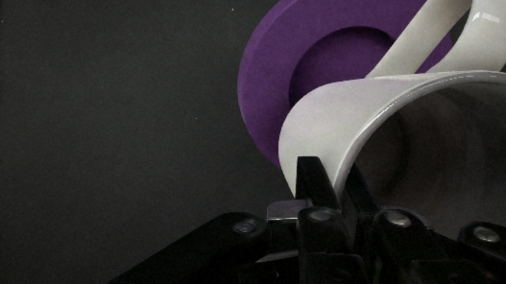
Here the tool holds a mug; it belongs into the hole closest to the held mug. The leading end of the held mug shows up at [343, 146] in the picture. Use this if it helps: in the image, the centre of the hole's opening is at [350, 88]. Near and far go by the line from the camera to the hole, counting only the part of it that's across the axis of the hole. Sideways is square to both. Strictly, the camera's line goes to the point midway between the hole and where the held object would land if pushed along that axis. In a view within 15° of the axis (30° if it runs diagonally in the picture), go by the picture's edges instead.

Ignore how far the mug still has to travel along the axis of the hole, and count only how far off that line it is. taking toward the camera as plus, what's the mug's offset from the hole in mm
-6.7 mm
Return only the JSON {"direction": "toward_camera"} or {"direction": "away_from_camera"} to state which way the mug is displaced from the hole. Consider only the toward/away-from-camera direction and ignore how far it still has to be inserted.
{"direction": "away_from_camera"}
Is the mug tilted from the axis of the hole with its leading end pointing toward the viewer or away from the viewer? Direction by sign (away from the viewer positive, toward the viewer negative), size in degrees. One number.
17
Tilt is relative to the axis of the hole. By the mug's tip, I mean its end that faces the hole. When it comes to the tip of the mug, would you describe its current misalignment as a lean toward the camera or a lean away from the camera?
Away
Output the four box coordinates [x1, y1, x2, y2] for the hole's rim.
[288, 26, 410, 145]
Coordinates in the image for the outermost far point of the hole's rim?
[385, 127]
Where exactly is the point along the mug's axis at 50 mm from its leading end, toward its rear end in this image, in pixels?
[376, 165]
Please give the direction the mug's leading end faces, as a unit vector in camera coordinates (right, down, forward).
[-0.04, -0.10, 0.99]
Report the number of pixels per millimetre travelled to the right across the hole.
1.8
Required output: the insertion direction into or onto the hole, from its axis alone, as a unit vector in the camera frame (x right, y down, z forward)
[-0.15, -0.39, 0.91]
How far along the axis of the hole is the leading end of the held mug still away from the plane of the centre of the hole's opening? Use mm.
28.3 mm
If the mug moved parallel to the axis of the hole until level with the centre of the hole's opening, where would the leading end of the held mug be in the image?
[324, 124]
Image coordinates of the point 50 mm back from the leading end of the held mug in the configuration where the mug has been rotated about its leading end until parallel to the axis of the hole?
[385, 198]
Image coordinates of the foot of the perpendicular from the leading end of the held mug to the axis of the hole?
[371, 107]
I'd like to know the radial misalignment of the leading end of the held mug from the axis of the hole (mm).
25.1 mm
